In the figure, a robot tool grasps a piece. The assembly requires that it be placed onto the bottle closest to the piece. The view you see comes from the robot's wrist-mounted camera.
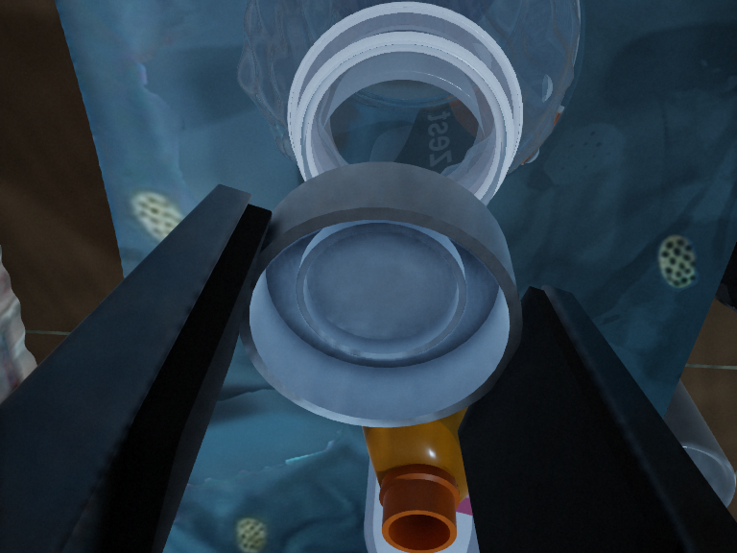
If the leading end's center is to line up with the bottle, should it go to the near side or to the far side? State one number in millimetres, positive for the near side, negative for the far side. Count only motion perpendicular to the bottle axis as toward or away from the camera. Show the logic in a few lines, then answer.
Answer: Leading end at [382, 273], bottle at [401, 164]
Gap along the axis ≈ 17.4 mm
Pushed straight on, it lands at [387, 211]
Its miss has a component of 47.2 px to the far side
Scale that way ≈ 5.8 px/mm
Offset = 47.2 / 5.8 = 8.1 mm
=> 8.1

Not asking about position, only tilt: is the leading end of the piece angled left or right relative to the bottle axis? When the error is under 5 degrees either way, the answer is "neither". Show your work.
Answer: Leading end at [382, 273]
10 mm back along its center line: [378, 320]
If it were straight, that would be at [378, 320]
The difference has a component of 0.7 px right
At about 8.13 px/mm, that's 0.7 / 8.13 = 0.1 mm
Its tail end leans asin(0.1 / 10) = 1° that way, so its leading end points left
=> neither
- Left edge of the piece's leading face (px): [257, 265]
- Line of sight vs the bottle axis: 25 degrees
